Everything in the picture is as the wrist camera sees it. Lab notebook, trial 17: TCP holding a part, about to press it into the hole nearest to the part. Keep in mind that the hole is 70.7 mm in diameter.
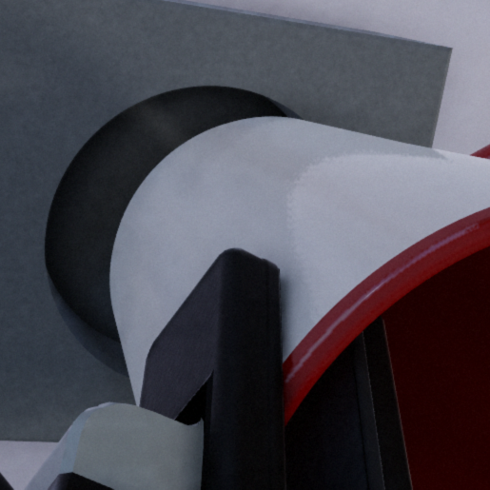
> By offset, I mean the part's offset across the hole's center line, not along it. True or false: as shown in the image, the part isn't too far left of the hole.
True
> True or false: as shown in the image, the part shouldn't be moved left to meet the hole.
False
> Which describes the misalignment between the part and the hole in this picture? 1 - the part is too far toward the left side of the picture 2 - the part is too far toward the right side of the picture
2
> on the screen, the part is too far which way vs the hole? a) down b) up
a
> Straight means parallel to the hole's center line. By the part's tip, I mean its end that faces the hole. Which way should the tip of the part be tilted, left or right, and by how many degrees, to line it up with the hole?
Right, 2 degrees
